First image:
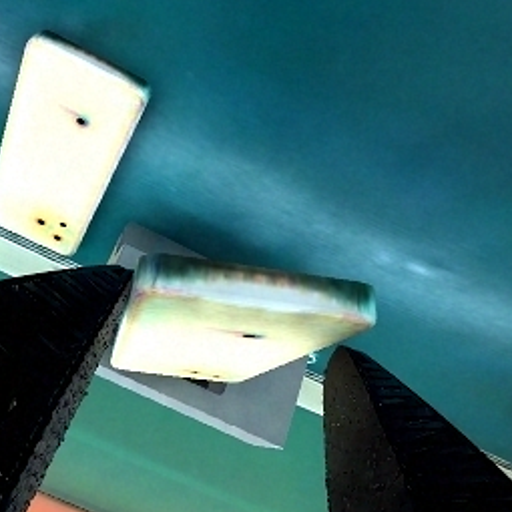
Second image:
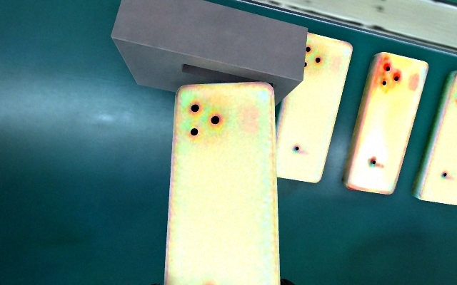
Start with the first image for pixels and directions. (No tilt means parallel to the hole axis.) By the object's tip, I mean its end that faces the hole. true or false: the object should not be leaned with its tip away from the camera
true
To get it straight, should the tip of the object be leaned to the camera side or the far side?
Lean it 7° to the camera side.
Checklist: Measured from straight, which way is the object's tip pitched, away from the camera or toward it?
The tip is pitched 7° away from the camera.
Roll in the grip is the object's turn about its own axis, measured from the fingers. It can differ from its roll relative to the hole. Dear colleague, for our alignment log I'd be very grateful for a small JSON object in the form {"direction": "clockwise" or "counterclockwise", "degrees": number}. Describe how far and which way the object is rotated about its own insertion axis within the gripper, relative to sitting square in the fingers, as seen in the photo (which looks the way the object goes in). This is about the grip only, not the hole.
{"direction": "counterclockwise", "degrees": 12}
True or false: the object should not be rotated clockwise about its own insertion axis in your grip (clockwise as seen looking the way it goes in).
False
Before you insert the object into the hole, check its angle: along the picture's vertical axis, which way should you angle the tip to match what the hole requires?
Up
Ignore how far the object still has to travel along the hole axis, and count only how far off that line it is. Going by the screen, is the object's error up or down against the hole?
The error is down on the screen.
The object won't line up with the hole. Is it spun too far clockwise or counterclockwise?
It's spun 16° too far counterclockwise.
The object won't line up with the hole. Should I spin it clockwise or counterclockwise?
Spin it 16° clockwise.
